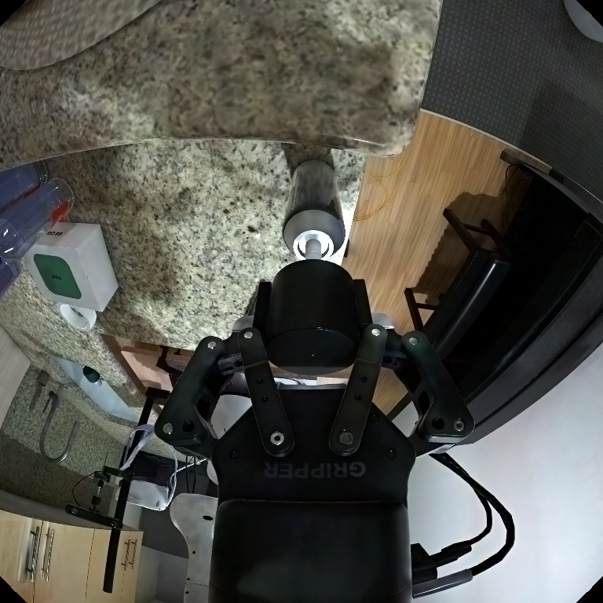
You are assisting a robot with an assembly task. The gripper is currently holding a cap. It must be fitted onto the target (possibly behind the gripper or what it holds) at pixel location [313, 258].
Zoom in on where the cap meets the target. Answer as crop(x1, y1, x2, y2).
crop(260, 210, 400, 350)
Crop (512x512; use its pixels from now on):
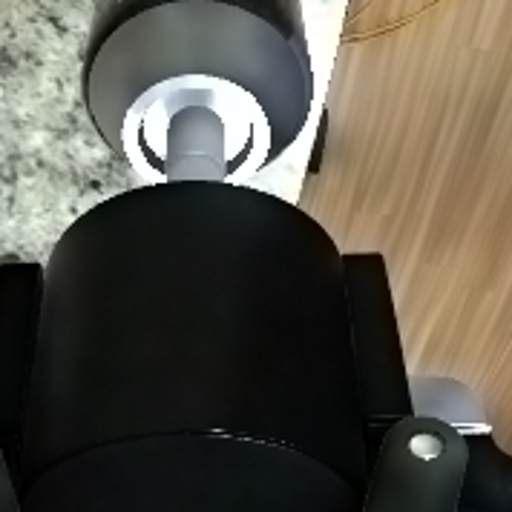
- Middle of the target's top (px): x=195, y=177
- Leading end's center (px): x=195, y=290
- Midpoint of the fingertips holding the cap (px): x=194, y=291
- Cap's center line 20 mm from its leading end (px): x=194, y=384
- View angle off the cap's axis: 48.0 deg
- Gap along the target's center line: 0.0322 m
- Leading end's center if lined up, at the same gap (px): x=193, y=288
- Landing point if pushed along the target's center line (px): x=197, y=179
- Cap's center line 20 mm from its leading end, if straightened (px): x=194, y=376

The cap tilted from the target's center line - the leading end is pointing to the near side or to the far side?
Near side

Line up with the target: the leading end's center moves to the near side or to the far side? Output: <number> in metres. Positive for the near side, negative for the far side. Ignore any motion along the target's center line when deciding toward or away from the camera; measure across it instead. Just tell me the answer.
0.0005

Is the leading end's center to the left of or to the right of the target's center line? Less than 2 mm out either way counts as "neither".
neither

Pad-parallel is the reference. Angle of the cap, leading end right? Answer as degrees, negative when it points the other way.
1.2
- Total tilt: 5.5 deg
